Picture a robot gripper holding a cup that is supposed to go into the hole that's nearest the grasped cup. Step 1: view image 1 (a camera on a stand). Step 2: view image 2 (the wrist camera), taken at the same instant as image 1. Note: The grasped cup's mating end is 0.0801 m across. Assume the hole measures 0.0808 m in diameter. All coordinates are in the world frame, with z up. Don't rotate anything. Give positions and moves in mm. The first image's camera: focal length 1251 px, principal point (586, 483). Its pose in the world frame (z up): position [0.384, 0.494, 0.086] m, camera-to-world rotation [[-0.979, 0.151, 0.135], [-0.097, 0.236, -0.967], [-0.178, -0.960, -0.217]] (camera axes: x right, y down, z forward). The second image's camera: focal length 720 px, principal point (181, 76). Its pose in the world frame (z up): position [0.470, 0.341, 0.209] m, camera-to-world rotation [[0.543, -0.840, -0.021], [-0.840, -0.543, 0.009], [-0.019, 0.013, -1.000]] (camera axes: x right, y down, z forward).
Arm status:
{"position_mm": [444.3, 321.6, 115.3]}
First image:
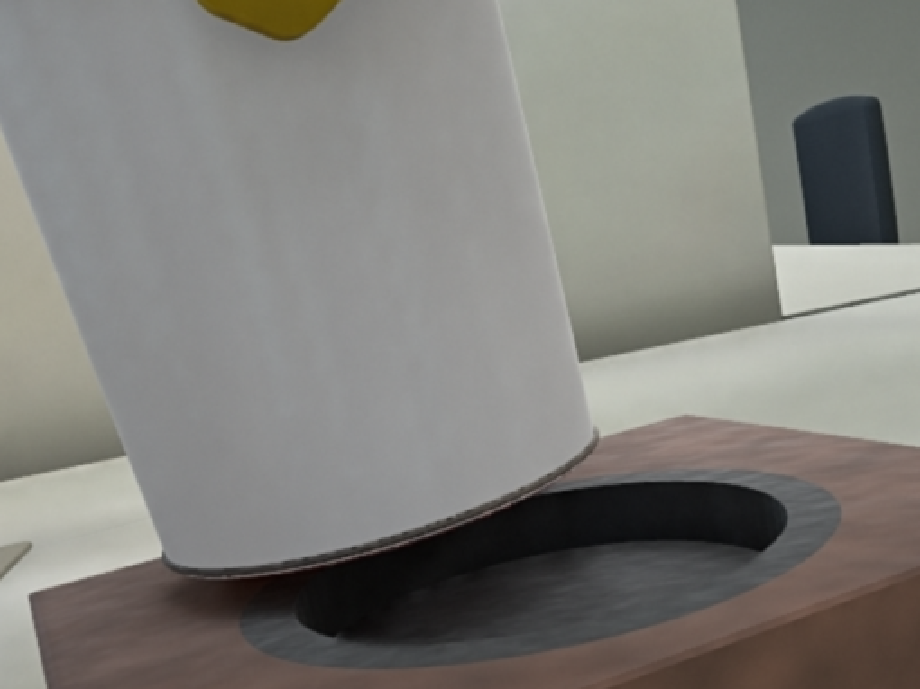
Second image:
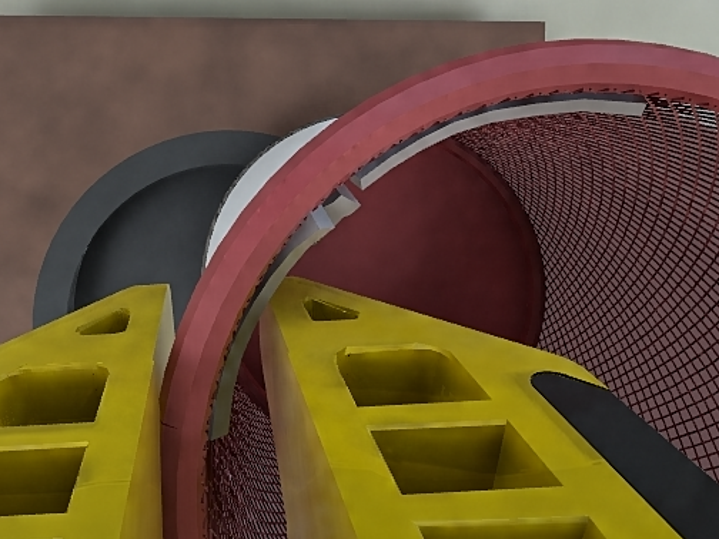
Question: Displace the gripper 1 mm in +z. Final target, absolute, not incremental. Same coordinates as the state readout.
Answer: [444.3, 321.6, 116.3]
